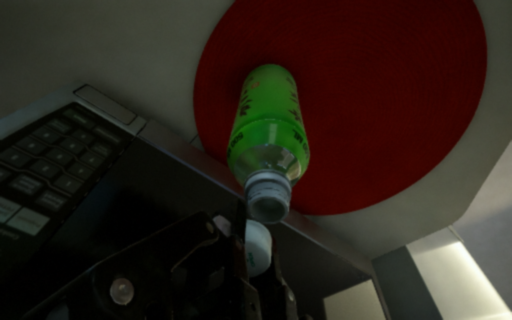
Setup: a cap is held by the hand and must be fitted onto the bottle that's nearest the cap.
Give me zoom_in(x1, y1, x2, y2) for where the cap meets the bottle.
zoom_in(200, 160, 320, 280)
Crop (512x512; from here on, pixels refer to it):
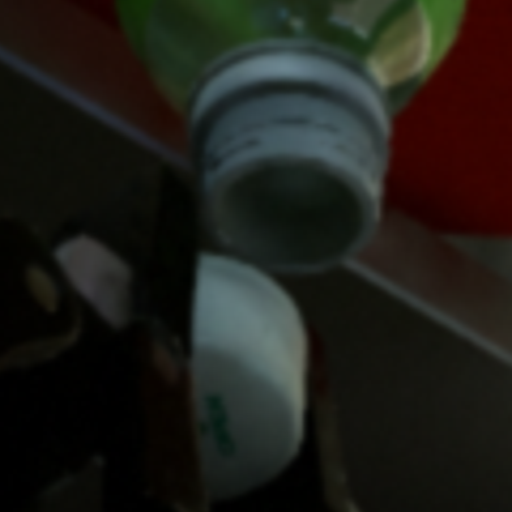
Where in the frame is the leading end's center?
[200, 331]
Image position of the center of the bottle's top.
[289, 218]
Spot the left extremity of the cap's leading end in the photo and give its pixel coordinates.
[97, 323]
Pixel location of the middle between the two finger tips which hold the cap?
[192, 283]
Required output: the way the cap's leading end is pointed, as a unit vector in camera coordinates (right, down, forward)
[0.07, -0.44, 0.89]
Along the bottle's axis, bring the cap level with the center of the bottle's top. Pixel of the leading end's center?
[205, 276]
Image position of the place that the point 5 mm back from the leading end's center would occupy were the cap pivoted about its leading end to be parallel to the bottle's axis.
[198, 361]
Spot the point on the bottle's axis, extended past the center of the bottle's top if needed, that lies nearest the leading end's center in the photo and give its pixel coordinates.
[288, 273]
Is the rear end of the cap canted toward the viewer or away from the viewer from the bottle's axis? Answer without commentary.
toward
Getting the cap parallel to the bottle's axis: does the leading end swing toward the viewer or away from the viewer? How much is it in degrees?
10° toward
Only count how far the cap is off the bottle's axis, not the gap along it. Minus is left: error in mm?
-11.7 mm
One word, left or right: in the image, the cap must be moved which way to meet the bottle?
right
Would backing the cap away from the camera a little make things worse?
Yes
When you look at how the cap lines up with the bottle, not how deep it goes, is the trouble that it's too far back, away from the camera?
Yes
